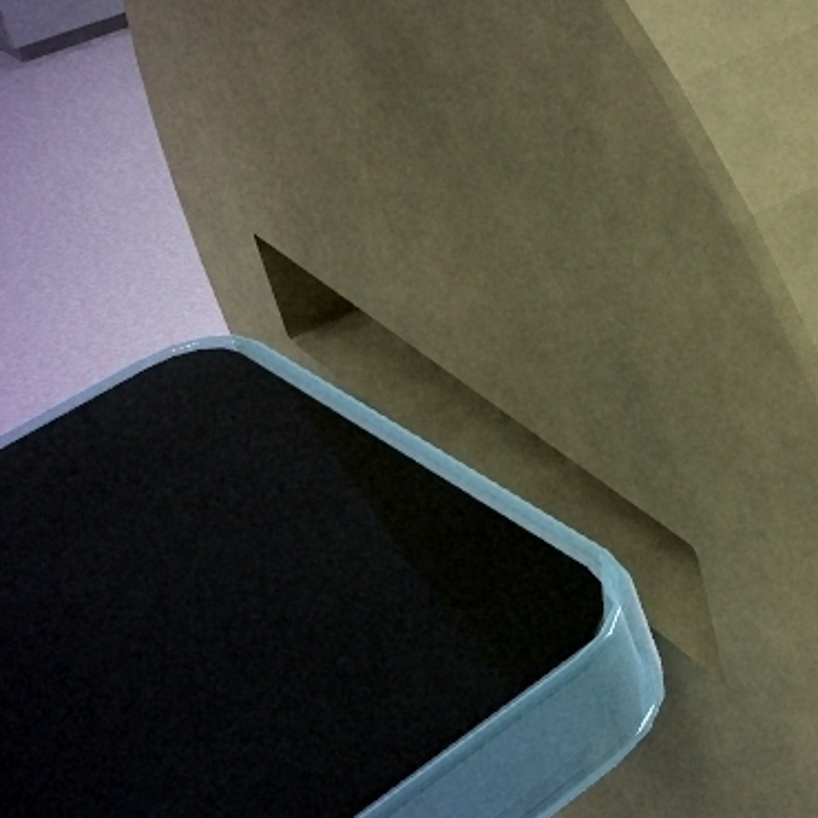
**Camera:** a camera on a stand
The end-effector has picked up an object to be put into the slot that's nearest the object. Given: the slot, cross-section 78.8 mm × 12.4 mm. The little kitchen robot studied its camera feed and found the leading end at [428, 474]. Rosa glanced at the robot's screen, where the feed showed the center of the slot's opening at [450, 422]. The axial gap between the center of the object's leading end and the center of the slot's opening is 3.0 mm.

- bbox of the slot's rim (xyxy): [252, 231, 726, 686]
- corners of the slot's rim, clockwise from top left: [252, 231], [695, 548], [726, 686], [288, 338]
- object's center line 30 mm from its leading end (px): [110, 677]
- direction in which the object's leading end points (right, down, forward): [0.71, -0.49, 0.50]
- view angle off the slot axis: 73°
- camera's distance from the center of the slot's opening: 15.9 cm
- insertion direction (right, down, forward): [0.77, -0.41, 0.49]
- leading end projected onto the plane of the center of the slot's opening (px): [458, 459]

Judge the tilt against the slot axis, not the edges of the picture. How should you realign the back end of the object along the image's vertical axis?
Tilt it up

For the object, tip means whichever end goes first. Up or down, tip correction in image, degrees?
Down 6°

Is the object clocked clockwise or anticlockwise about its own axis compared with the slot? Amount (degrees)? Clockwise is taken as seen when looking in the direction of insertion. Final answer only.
anticlockwise, 1°

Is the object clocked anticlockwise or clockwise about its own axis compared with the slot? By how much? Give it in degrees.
anticlockwise, 1°

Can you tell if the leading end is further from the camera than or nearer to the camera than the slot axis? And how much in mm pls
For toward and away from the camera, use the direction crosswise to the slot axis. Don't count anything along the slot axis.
further, 2.8 mm

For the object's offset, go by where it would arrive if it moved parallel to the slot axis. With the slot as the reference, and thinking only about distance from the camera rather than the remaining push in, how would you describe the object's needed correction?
Closer to the camera

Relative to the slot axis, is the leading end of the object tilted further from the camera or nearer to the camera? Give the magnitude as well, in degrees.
further, 1°
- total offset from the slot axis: 4.2 mm
